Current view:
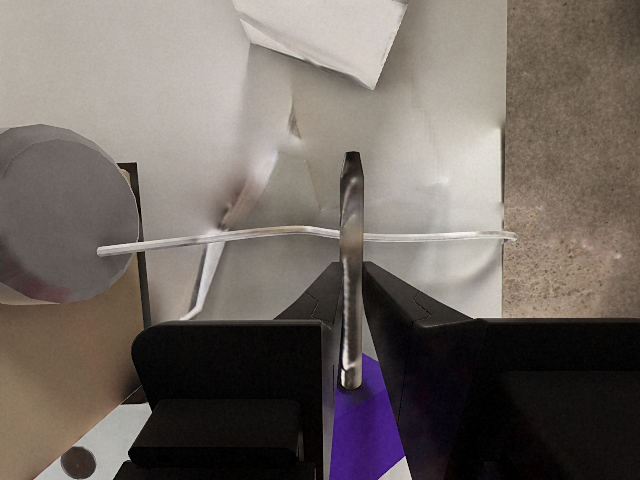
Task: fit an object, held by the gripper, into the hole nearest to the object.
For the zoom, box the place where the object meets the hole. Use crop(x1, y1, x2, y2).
crop(290, 280, 450, 440)
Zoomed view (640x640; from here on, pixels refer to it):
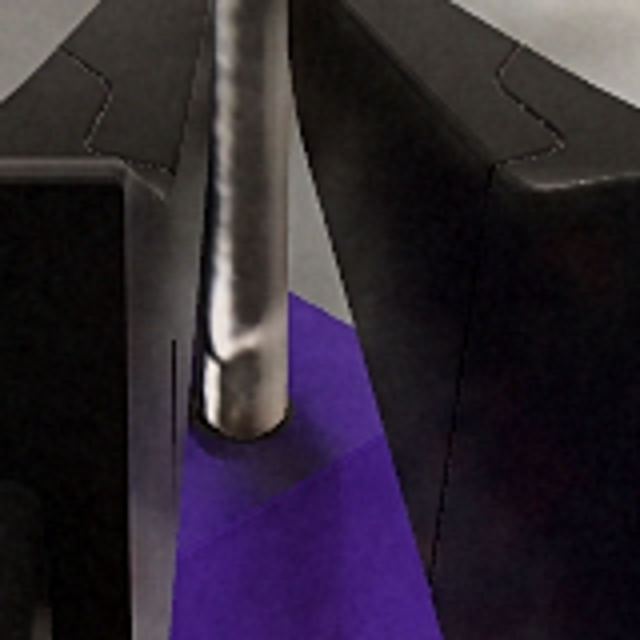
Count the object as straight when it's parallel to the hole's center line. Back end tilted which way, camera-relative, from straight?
Toward the camera.
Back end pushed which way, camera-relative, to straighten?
Away from the camera.
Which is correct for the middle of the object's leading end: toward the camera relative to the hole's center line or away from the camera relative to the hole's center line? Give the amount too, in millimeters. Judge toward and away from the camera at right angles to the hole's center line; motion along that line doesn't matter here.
6.3 mm toward
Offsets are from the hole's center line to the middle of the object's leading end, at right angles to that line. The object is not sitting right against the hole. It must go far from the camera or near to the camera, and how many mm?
Far from the camera, by 6.3 mm.
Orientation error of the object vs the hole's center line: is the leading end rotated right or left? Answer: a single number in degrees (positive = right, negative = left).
-1
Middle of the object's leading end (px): [240, 420]
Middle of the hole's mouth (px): [238, 406]
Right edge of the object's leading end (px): [281, 423]
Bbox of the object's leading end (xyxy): [201, 395, 280, 448]
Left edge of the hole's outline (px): [192, 404]
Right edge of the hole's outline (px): [285, 408]
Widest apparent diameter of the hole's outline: 92 px
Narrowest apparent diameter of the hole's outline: 56 px
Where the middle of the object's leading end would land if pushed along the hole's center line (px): [241, 441]
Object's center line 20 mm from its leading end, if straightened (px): [238, 248]
